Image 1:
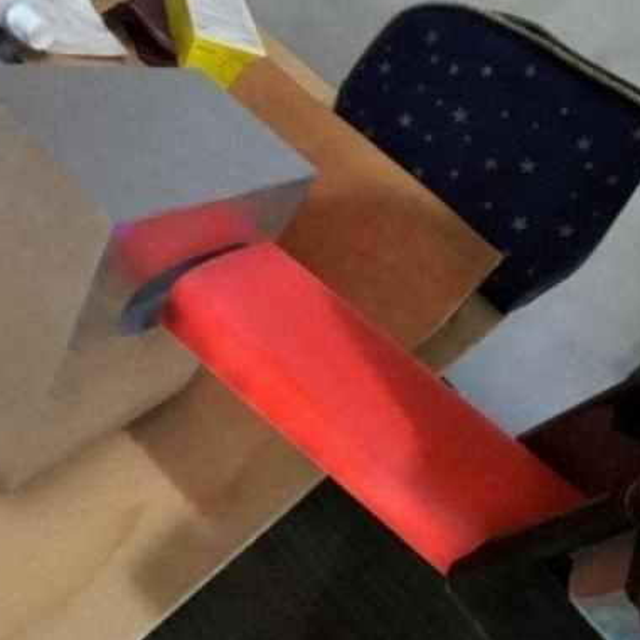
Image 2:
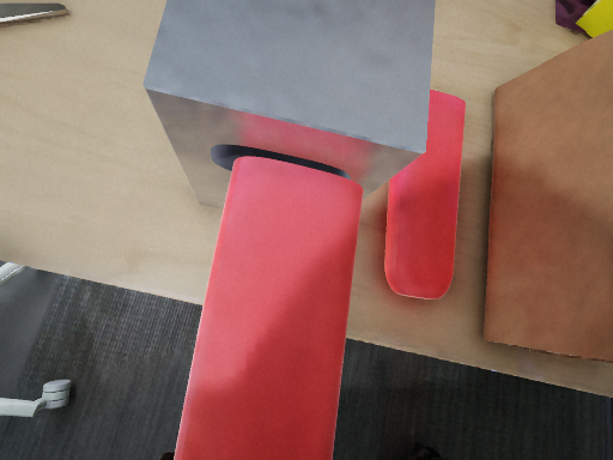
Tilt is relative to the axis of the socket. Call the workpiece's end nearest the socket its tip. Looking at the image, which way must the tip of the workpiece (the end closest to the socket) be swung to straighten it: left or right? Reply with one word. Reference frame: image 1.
right
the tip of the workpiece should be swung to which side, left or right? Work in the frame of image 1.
right
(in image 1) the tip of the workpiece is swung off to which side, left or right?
left
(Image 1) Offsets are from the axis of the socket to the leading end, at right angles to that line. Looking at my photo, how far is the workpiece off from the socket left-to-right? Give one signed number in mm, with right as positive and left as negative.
+6.5 mm
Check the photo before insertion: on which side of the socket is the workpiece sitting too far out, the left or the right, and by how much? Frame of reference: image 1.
The right, 6.5 mm
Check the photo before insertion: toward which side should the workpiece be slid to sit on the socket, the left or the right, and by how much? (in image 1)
The left, 6.5 mm
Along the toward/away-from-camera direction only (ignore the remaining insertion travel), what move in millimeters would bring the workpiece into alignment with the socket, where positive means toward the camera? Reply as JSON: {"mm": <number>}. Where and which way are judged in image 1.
{"mm": 2.2}
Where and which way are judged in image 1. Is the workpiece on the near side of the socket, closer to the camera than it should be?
No
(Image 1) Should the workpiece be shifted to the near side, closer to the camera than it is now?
Yes
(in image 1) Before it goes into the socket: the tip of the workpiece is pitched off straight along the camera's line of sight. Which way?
Away from the lens
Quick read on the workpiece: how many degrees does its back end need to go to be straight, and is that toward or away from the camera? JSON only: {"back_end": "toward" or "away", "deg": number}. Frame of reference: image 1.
{"back_end": "away", "deg": 6}
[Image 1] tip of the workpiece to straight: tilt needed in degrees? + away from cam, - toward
-6°
